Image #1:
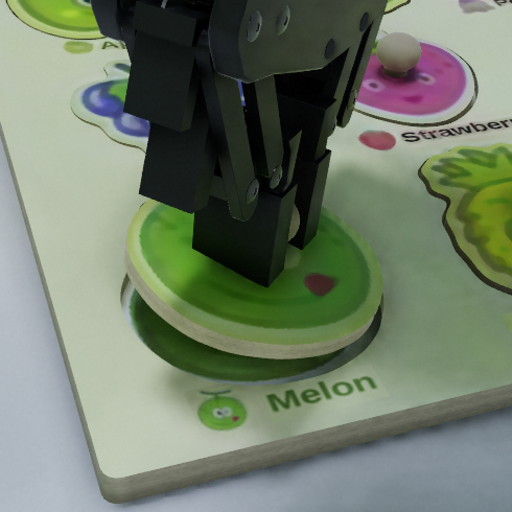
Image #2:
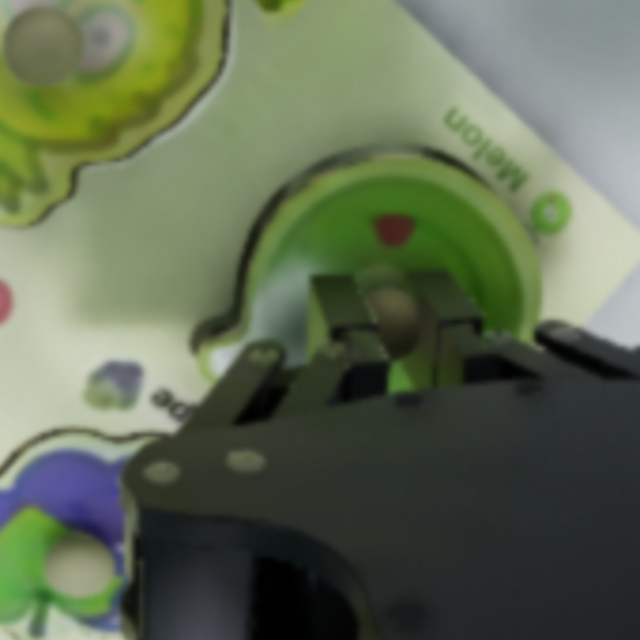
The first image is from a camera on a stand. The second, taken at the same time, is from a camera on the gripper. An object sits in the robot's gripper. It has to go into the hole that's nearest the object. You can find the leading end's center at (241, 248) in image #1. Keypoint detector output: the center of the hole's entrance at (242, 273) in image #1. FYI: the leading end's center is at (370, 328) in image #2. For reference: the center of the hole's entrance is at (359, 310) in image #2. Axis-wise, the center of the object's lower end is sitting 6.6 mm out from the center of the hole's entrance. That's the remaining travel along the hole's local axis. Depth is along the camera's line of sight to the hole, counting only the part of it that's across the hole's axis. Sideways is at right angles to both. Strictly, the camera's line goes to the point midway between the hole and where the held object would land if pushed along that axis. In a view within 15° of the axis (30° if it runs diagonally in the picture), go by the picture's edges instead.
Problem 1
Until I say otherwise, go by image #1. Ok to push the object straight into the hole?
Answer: Not yet. Tilt the object's rear end 10° left, pivoting on its leading end. Move the object 0.7 mm right. Then guide it straight in.
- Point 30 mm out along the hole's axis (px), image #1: (252, 158)
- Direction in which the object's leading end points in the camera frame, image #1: [-0.25, 0.78, 0.58]
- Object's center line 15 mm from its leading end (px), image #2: (389, 354)
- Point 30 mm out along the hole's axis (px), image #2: (414, 385)
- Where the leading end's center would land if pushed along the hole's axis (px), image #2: (359, 313)
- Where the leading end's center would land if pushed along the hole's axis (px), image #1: (239, 271)
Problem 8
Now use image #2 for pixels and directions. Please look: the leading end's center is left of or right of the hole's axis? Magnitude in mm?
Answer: Left, 0.5 mm
